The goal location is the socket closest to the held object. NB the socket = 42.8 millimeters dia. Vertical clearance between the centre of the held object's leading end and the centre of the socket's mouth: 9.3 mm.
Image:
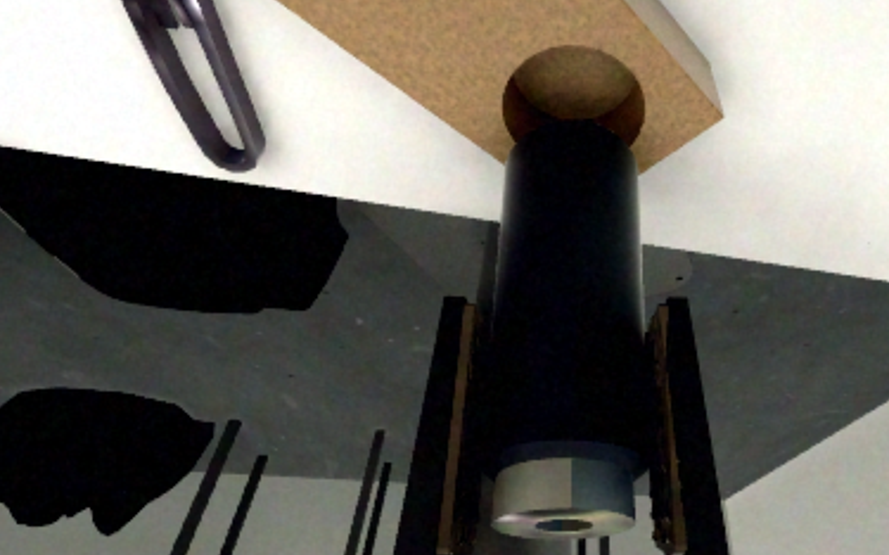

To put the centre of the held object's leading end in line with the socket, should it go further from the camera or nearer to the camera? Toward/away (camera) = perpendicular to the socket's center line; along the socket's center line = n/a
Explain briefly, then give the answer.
Leading end at (572, 170), socket at (573, 114)
Gap along the axis ≈ 9.3 mm
Pushed straight in, it lands at (572, 151)
Its miss has a component of 36.9 px further from the camera
Scale that way ≈ 2.67 px/mm
Offset = 36.9 / 2.67 = 13.8 mm
So: Nearer
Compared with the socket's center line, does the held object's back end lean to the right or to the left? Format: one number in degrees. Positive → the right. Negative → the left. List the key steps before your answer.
Leading end at (572, 170)
50 mm back along its center line: (570, 304)
If it were straight, that would be at (569, 302)
The difference has a component of 1.5 px to the right
At about 3.98 px/mm, that's 1.5 / 3.98 = 0.4 mm
Its back end leans asin(0.4 / 50) = 0° that way
So: 0
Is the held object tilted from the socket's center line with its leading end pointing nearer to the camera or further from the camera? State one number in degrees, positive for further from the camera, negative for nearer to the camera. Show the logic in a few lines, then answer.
If it were straight, the held object would be seen about 41° from end-on
It's seen about 41° from end-on
Its back end leans 41 - 41 = 0°
So: 0
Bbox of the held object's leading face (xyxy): [508, 116, 634, 214]
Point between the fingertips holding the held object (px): (567, 324)
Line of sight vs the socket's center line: 35°
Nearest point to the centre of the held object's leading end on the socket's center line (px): (573, 133)
